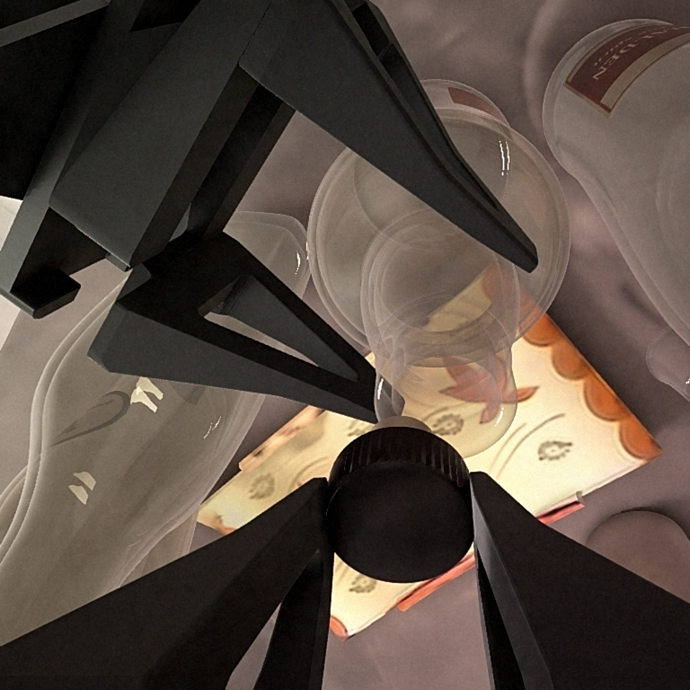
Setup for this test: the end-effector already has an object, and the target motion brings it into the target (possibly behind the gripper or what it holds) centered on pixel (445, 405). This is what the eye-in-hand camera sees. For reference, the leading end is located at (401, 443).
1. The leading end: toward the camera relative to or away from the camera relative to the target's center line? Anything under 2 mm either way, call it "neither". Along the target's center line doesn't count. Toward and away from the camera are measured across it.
Away
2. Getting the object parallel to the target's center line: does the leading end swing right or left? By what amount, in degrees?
Right, 1 degree
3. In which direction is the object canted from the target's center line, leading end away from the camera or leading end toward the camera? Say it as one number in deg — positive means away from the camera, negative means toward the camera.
+2
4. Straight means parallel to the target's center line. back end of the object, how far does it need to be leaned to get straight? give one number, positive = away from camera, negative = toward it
+2°
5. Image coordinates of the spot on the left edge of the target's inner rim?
(390, 404)
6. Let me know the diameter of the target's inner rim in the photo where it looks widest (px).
110 px
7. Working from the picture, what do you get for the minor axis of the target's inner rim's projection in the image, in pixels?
92 px
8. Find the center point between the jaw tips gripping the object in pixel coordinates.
(400, 503)
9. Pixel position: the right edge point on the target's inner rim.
(501, 405)
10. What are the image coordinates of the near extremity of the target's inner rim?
(445, 356)
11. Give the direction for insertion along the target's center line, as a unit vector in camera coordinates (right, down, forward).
[0.10, -0.46, 0.88]
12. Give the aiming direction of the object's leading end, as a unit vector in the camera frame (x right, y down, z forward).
[0.09, -0.42, 0.90]
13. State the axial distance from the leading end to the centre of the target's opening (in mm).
1.1 mm
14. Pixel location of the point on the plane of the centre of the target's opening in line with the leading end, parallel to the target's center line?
(401, 440)
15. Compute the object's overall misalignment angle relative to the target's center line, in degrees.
3 degrees
